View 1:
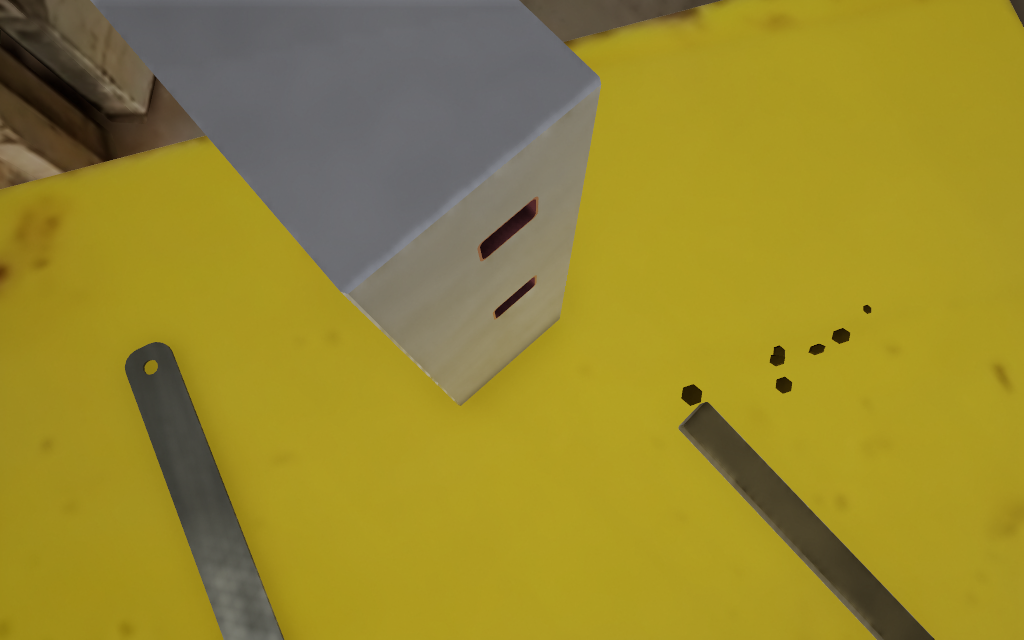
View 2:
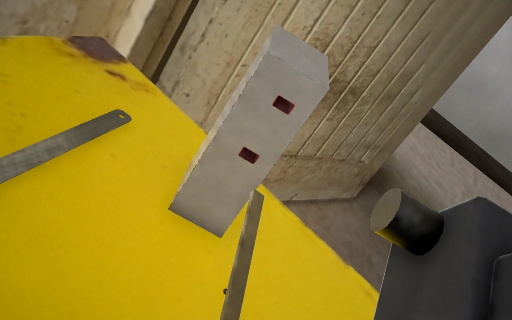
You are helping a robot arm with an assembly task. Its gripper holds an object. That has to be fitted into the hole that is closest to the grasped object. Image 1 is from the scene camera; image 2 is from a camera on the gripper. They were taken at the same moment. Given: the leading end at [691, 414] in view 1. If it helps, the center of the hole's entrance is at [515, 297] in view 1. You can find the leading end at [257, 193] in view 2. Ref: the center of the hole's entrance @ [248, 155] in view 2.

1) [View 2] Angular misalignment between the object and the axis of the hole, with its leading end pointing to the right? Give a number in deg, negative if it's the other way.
1
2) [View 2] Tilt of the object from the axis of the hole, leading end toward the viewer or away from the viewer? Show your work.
If it were straight, the object would be seen about 33° from end-on
It's seen about 38° from end-on
Its rear end leans 38 - 33 = 5° away from the viewer, so its leading end points toward the viewer
Answer: Toward
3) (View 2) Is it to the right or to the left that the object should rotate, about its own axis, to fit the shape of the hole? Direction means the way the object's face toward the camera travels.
Left
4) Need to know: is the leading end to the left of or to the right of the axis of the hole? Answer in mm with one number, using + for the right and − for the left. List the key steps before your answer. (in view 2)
Leading end at [257, 193], hole at [248, 155]
Gap along the axis ≈ 34.8 mm
Pushed straight in, it lands at [265, 157]
Its miss has a component of 16.6 px to the right
Scale that way ≈ 1.94 px/mm
Offset = 16.6 / 1.94 = 8.6 mm
Answer: 8.6
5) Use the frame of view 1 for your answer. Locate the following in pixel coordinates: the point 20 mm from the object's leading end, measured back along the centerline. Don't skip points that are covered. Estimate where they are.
[779, 506]
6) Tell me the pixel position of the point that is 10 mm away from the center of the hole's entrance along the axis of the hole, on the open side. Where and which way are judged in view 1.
[553, 338]
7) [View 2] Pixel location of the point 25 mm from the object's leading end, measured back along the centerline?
[249, 230]
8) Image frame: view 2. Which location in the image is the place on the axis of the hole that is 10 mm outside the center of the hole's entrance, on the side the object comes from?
[246, 164]
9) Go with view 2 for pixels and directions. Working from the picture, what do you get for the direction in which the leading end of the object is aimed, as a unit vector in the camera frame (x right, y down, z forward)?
[0.14, -0.54, 0.83]
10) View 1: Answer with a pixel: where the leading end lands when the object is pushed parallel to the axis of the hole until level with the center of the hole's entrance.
[548, 263]
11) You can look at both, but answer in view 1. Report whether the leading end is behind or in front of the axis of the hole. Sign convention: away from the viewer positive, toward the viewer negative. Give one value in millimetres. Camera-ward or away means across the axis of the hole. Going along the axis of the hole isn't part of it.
-2.0
